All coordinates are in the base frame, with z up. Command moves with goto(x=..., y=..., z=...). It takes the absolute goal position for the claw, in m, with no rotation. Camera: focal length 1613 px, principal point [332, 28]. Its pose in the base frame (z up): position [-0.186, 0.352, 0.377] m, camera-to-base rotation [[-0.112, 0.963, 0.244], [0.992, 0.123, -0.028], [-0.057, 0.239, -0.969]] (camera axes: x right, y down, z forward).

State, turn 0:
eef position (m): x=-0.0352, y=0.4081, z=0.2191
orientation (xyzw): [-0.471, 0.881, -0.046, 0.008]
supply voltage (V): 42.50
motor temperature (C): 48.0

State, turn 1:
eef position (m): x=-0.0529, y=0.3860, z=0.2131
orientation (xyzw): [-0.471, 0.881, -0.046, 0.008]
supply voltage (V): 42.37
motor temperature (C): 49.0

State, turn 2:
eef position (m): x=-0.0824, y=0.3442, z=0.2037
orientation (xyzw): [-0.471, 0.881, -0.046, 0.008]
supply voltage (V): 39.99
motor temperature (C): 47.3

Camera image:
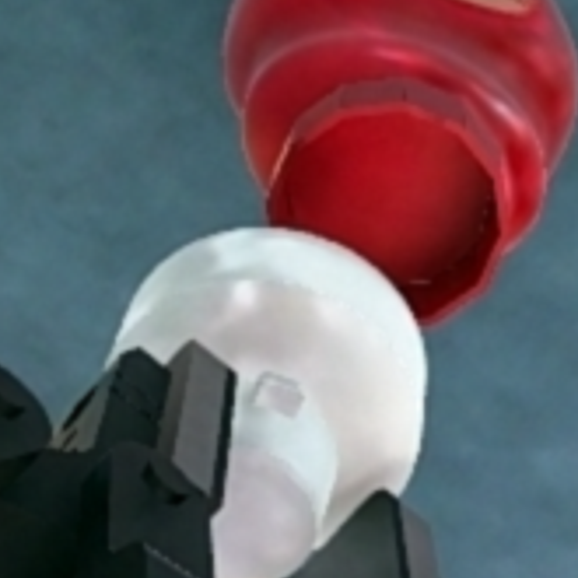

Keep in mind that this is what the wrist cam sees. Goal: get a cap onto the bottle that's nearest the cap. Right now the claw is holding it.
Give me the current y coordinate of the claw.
0.3442

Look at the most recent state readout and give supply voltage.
39.99 V

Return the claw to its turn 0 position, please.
goto(x=-0.0352, y=0.4081, z=0.2191)

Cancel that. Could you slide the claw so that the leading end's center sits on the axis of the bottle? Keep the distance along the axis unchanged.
goto(x=-0.0970, y=0.3578, z=0.2037)
